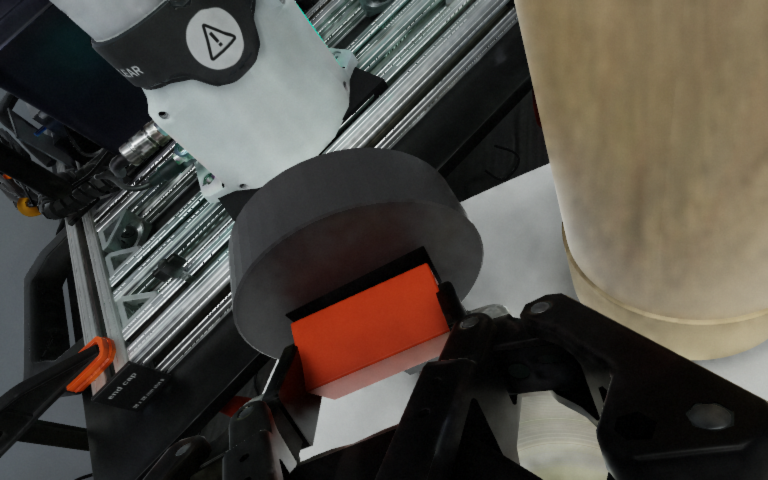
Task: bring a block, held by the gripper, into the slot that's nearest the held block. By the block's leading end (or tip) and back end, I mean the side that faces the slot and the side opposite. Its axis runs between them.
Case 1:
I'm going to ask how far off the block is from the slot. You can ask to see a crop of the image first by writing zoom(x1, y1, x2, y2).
zoom(240, 100, 550, 410)
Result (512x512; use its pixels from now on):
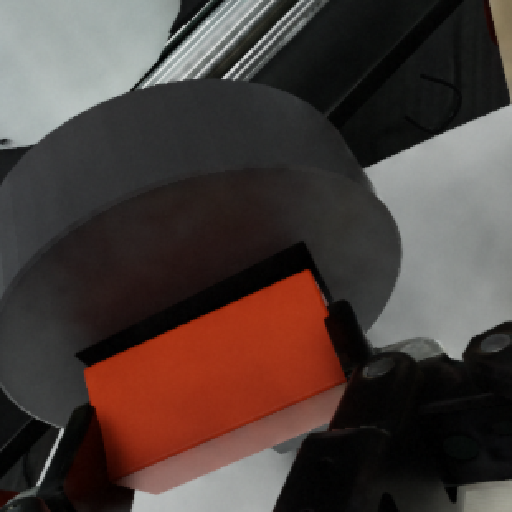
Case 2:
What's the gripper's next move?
Swing the block's back end 10° nearer to the camera, pivoting on its leading end. Shift the block 2.2 mm further from the camera. Then guide it straight in.
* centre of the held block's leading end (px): (211, 336)
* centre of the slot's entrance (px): (210, 326)
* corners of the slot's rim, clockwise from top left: (73, 354), (303, 240), (334, 300), (130, 400)
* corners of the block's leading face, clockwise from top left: (81, 368), (308, 266), (330, 306), (130, 394)
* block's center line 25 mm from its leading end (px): (243, 431)
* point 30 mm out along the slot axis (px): (245, 430)
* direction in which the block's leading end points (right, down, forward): [-0.31, -0.80, 0.52]
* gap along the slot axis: 4.4 mm
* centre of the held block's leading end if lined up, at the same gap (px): (214, 340)
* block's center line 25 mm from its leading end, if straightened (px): (241, 424)
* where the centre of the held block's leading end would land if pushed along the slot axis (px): (207, 322)
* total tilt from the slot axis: 10°
